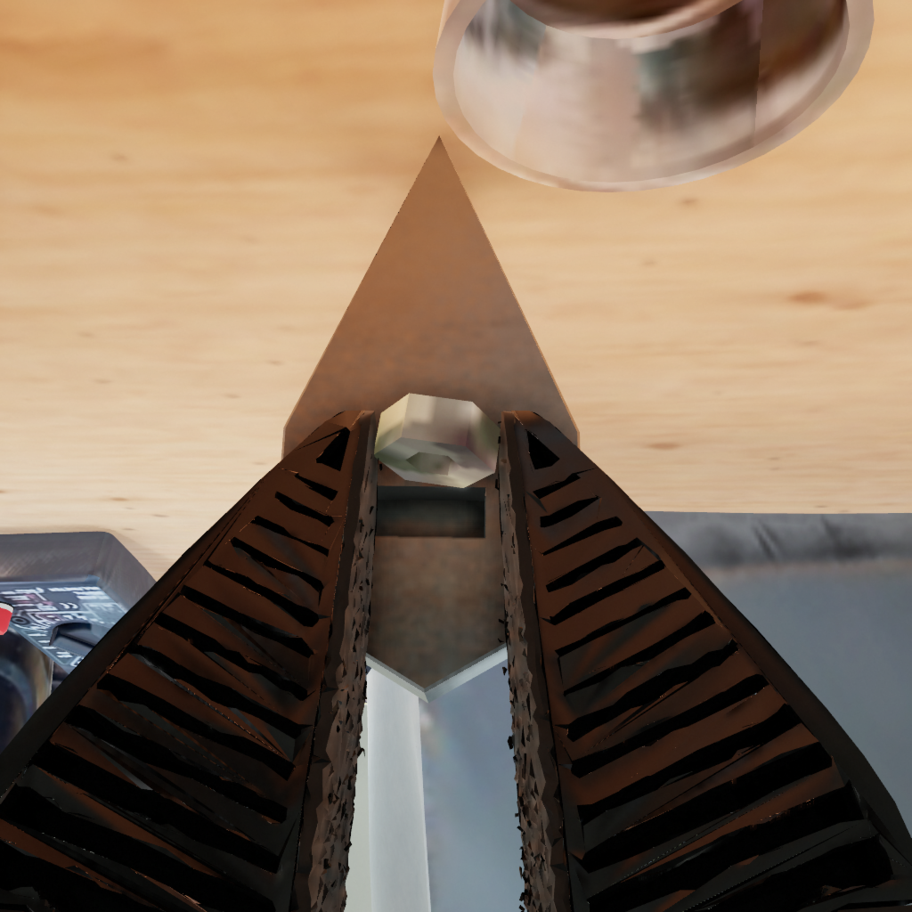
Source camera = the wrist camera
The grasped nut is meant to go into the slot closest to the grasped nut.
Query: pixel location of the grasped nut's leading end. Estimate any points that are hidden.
(437, 463)
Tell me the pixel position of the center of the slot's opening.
(429, 511)
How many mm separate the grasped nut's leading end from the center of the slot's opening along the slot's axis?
Hard to tell from nearly end-on: probably 18 to 32 mm. A side view would settle it.
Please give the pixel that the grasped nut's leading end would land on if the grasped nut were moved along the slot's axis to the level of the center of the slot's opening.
(441, 512)
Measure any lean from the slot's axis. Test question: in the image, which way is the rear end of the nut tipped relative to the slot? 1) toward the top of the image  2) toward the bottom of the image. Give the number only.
1
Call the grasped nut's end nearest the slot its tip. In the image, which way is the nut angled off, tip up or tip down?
Tip down
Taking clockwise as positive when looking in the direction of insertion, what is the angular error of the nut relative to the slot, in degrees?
7.4°
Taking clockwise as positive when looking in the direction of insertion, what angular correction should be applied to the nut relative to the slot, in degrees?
-7.4°
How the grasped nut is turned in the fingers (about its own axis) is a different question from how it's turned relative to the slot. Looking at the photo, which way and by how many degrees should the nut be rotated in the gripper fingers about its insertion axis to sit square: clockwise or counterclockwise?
counterclockwise, 8.4°
